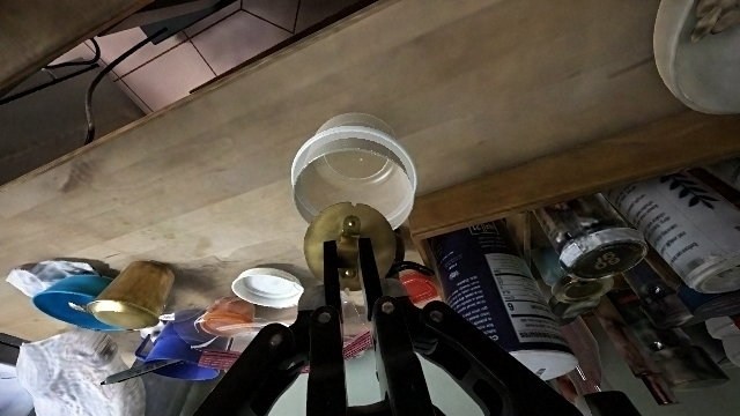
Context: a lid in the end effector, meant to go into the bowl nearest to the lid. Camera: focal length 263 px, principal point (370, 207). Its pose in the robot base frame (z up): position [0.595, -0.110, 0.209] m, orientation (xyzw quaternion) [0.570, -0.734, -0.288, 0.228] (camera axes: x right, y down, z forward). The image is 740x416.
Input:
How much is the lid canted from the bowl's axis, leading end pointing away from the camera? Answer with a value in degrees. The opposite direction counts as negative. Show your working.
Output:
If it were straight, the lid would be seen about 52° from end-on
It's seen about 15° from end-on
Its back end leans 52 - 15 = 37° towards the camera, so its leading end points away from the camera
=> 37
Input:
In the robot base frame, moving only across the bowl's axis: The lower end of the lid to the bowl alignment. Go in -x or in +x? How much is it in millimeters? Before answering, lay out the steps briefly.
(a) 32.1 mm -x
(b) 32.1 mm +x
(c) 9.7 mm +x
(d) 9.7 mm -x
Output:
Move right ≈ 0.5 mm, along [-0.33, -0.94, 0.00]
Move away from the camera ≈ -10.5 mm, along [-0.94, 0.33, 0.00]
x: 0.5 × -0.33 + -10.5 × -0.94 = 9.7 mm
=> c
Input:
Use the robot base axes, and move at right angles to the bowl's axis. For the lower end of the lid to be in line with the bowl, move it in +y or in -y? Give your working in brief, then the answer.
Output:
Move right ≈ 0.5 mm, along [-0.33, -0.94, 0.00]
Move away from the camera ≈ -10.5 mm, along [-0.94, 0.33, 0.00]
y: 0.5 × -0.94 + -10.5 × 0.33 = -3.9 mm
=> -y
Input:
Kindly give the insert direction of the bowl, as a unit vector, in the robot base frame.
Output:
[0.00, 0.00, -1.00]
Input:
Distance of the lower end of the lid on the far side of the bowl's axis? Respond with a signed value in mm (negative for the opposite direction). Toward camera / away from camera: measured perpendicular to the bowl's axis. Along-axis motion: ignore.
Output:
10.5
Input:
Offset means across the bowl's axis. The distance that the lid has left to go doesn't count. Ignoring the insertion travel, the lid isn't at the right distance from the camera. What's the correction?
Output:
Bring it closer to the camera.
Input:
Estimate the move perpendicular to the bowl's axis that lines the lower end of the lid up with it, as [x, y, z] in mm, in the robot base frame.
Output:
[9.7, -4.0, 0.0]
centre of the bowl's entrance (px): (353, 202)
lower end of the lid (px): (350, 247)
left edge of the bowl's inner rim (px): (294, 198)
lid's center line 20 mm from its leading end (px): (348, 256)
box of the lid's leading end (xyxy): [304, 201, 395, 290]
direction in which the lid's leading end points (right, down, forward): [-0.04, -0.11, 0.99]
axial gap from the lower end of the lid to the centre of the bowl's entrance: 32.4 mm
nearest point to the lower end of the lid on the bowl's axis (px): (351, 236)
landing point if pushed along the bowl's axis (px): (352, 212)
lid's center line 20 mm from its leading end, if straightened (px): (348, 273)
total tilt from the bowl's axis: 37°
